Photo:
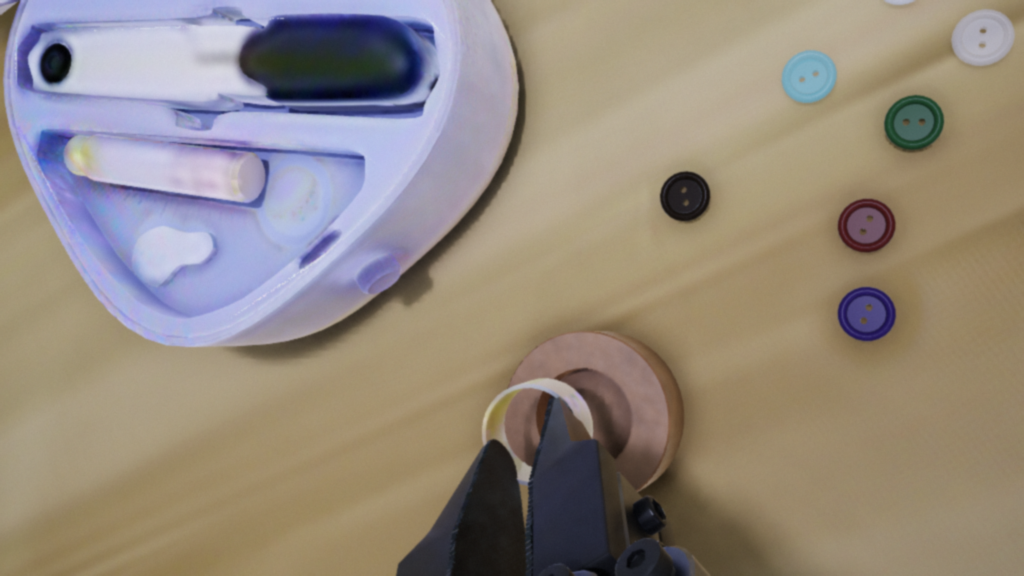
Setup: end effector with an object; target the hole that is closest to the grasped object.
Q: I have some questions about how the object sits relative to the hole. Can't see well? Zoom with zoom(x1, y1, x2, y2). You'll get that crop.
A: zoom(440, 310, 640, 510)
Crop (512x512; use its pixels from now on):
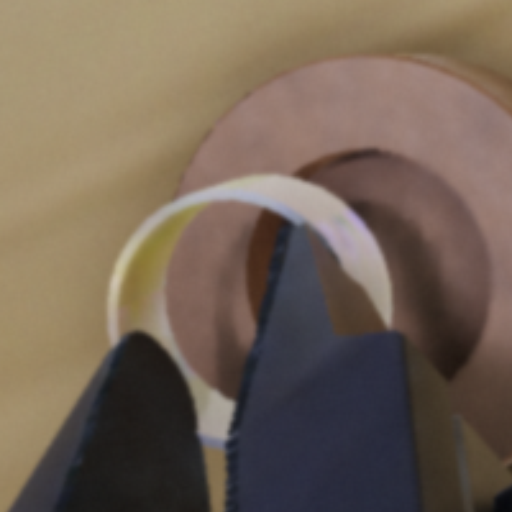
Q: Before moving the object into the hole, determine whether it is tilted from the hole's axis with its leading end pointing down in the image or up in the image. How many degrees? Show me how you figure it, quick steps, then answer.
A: Leading end at [271, 298]
10 mm back along its center line: [233, 318]
If it were straight, that would be at [225, 310]
The difference has a component of 9.5 px down in the image
At about 13.47 px/mm, that's 9.5 / 13.47 = 0.7 mm
Its tail end leans asin(0.7 / 10) = 4° that way, so its leading end points up in the image
Answer: 4° up
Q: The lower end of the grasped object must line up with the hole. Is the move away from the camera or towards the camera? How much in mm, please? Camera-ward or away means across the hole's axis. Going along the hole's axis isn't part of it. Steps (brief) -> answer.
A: Leading end at [271, 298], hole at [366, 278]
Gap along the axis ≈ 18.8 mm
Pushed straight in, it lands at [347, 279]
Its miss has a component of 18.7 px away from the camera
Scale that way ≈ 10.95 px/mm
Offset = 18.7 / 10.95 = 1.7 mm
Answer: 1.7 mm towards
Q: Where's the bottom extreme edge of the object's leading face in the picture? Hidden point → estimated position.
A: [305, 419]
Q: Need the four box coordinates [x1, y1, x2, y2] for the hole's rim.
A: [246, 149, 491, 408]
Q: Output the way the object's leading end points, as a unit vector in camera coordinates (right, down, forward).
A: [0.32, 0.00, 0.95]
